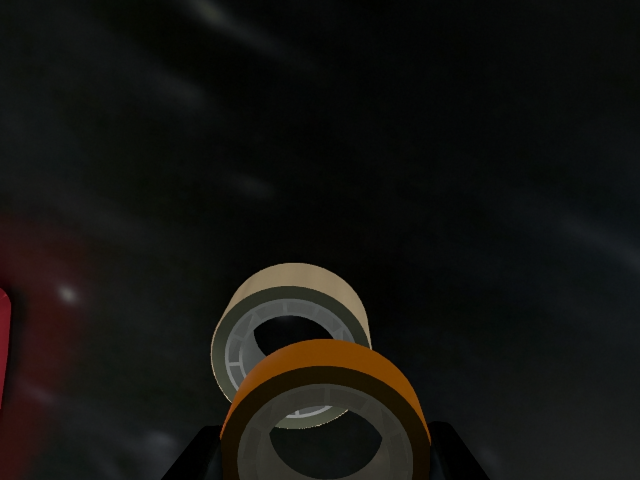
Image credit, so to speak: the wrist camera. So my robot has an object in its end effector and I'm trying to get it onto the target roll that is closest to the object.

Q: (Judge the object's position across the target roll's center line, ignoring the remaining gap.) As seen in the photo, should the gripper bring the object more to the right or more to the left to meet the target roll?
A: It should bring it more to the left.
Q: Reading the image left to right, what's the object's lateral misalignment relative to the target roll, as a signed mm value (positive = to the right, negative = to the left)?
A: +9.8 mm
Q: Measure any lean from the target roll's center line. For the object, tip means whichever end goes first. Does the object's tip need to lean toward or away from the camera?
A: It needs to lean toward the camera.
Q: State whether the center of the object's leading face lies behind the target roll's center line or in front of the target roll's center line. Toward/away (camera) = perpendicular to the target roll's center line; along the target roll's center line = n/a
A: Behind
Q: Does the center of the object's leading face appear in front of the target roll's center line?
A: No
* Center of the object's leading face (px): [325, 428]
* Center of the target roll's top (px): [291, 360]
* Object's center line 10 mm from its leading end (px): [325, 457]
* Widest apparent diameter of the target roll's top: 164 px
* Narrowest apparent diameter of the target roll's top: 144 px
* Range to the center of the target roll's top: 12.6 cm
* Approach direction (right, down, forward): [0.03, -0.27, 0.96]
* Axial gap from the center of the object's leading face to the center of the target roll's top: 19.6 mm
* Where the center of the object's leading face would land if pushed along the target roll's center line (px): [327, 379]
